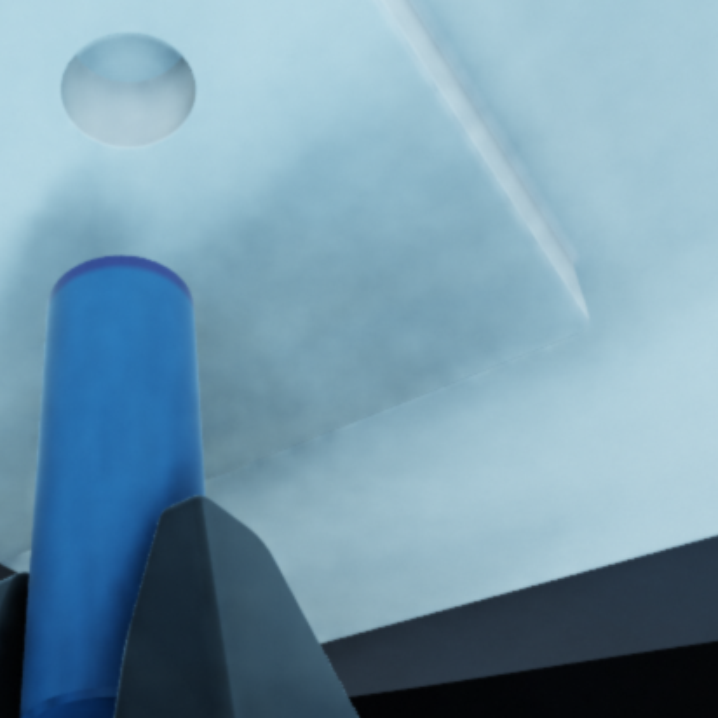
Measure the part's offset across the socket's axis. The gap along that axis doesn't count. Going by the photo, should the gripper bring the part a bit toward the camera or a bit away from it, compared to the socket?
A bit toward the camera, 2.0 mm.
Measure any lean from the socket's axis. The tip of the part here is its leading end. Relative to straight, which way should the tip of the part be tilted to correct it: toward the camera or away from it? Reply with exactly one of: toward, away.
toward
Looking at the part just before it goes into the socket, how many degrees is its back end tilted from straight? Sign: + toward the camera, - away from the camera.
+4.6°
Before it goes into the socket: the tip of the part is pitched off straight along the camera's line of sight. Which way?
Away from the lens
